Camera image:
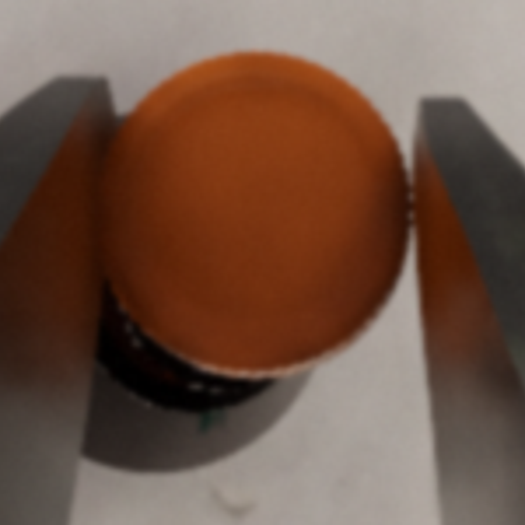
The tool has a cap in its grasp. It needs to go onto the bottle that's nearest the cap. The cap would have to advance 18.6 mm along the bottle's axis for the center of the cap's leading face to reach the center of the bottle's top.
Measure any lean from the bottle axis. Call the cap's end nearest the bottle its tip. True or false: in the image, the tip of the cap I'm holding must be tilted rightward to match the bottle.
False
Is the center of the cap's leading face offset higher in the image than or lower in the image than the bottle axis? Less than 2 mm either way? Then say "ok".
Higher
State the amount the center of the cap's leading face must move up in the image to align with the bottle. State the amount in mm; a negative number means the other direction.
-4.2
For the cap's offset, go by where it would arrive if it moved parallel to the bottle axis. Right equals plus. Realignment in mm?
1.6 mm
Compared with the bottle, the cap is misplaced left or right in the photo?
Left
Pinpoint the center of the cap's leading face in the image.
[259, 222]
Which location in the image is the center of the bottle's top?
[230, 274]
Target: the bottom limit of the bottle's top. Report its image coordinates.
[228, 391]
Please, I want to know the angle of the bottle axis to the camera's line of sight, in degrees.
14
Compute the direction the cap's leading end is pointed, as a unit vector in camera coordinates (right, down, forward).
[-0.01, 0.30, 0.96]
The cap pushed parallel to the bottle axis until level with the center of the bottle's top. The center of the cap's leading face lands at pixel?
[216, 234]
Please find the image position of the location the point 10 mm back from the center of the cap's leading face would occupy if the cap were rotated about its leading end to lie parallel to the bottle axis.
[287, 215]
